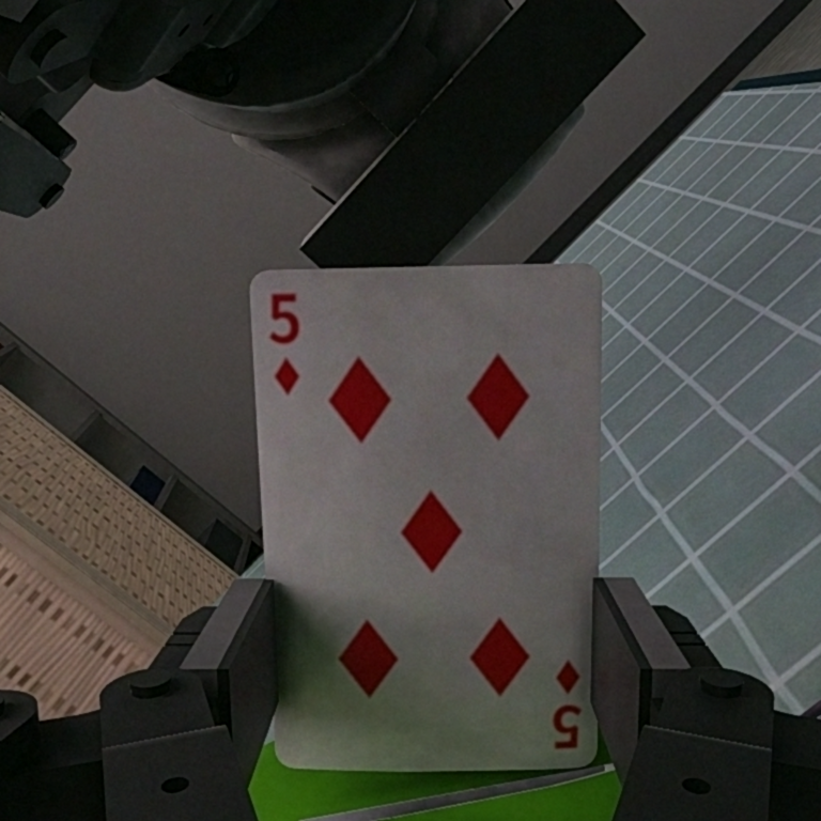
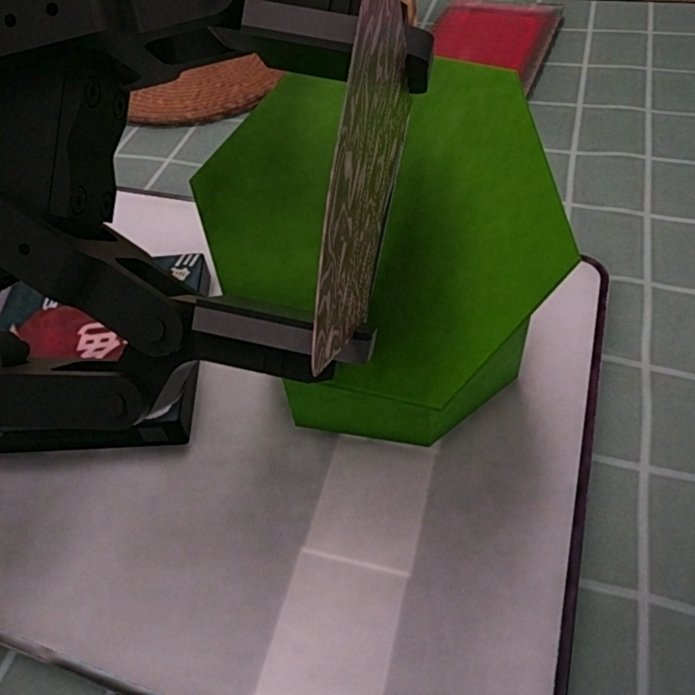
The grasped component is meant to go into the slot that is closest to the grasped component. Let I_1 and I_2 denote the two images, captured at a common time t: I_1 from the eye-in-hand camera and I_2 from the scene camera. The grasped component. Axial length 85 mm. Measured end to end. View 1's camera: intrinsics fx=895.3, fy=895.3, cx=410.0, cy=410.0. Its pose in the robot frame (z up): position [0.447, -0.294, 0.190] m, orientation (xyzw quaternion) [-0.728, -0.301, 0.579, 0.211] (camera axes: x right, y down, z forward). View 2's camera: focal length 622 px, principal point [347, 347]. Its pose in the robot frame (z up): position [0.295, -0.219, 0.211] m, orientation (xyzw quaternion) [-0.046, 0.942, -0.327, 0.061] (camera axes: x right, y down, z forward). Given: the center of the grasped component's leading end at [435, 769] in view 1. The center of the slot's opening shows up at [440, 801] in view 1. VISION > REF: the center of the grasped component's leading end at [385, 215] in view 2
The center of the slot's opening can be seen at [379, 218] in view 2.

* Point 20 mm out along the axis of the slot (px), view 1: [416, 694]
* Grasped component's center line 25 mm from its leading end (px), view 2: [378, 204]
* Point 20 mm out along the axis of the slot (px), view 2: [377, 195]
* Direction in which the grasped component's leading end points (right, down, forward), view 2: [0.12, -0.12, 0.99]
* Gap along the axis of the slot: 5.2 mm
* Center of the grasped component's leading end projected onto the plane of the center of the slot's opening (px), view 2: [385, 220]
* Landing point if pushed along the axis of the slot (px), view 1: [441, 796]
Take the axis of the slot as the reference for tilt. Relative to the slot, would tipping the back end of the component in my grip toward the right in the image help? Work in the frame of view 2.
Yes
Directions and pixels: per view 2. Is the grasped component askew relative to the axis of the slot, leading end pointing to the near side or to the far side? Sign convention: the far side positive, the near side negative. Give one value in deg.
10
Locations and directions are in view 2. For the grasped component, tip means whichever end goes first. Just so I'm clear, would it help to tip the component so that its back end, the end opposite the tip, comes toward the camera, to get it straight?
No
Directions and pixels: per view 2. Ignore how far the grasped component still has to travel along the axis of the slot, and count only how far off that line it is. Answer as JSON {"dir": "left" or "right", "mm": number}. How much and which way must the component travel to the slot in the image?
{"dir": "left", "mm": 1.5}
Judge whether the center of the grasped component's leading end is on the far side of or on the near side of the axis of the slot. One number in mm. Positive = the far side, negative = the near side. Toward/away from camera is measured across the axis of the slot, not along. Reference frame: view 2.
-0.6
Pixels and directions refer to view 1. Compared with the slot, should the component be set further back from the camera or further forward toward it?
Further forward
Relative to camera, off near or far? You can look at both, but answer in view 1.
Far
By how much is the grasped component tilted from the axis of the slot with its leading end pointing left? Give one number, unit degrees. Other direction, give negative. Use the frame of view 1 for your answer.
11
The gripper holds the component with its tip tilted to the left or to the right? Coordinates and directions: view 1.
The tip is tilted to the left.
